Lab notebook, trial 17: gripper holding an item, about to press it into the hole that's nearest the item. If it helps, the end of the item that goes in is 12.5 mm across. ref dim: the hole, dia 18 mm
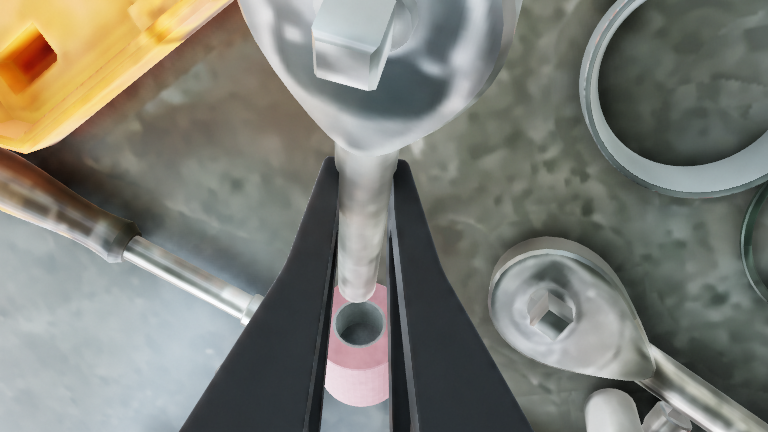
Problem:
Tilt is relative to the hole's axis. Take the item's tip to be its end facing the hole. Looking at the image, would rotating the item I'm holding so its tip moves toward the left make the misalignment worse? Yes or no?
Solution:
Yes

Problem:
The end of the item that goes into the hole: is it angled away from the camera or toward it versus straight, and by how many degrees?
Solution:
Away from the camera, 10°
